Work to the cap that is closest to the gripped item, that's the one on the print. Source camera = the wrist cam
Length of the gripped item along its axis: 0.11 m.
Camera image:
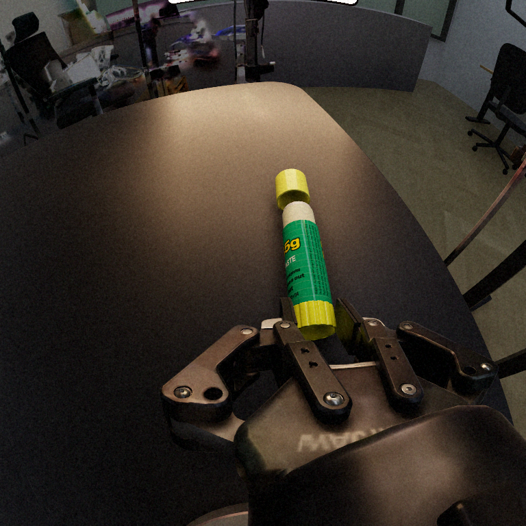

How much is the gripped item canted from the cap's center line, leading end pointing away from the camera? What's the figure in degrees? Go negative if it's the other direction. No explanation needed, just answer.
+3
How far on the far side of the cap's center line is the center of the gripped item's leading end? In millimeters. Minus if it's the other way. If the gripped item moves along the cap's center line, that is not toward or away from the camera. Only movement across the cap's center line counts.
+2
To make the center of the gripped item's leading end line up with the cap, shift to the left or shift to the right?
left
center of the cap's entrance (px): (293, 201)
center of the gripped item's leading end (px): (297, 211)
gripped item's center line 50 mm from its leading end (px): (304, 257)
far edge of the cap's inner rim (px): (294, 212)
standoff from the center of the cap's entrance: 10 mm
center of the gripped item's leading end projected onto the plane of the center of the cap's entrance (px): (296, 203)
